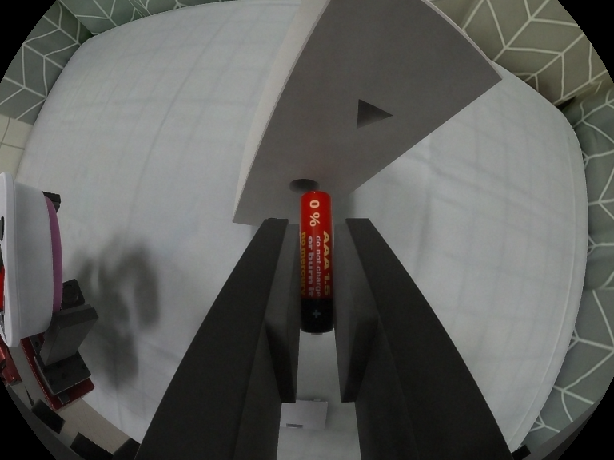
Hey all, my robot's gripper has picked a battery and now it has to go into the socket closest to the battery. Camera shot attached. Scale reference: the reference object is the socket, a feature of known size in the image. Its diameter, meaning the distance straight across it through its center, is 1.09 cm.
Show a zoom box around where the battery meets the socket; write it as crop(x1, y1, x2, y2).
crop(240, 160, 390, 310)
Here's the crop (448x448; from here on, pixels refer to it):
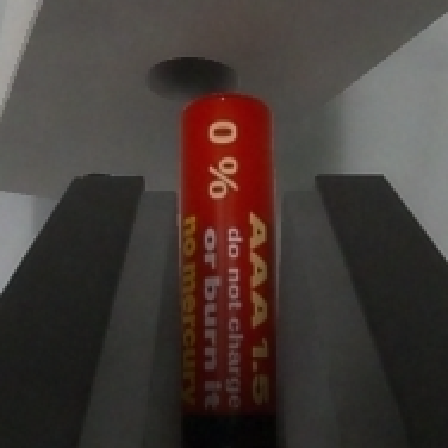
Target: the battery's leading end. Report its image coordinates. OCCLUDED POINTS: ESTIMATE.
[226, 108]
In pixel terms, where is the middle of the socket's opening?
[192, 81]
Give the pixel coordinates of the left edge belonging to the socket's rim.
[144, 80]
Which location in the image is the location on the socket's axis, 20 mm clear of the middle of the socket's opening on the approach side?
[186, 250]
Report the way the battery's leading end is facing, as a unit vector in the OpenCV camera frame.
[0.00, -0.96, 0.28]
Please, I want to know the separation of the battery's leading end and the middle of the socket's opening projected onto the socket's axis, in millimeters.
3.3
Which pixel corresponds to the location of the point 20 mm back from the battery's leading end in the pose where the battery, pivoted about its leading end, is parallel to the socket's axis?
[223, 283]
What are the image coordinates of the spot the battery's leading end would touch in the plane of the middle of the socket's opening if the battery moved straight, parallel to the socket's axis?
[226, 82]
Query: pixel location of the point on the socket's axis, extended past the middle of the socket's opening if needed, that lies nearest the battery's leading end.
[191, 107]
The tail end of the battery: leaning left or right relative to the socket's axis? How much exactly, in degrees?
1 degree right
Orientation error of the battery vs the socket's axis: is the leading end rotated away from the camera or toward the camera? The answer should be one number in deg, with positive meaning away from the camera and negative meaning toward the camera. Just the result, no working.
-2
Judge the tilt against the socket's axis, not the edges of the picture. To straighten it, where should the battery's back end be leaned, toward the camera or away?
It should be leaned toward the camera.
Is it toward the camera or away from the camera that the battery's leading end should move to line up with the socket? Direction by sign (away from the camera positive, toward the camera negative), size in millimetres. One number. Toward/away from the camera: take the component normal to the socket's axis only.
+0.1
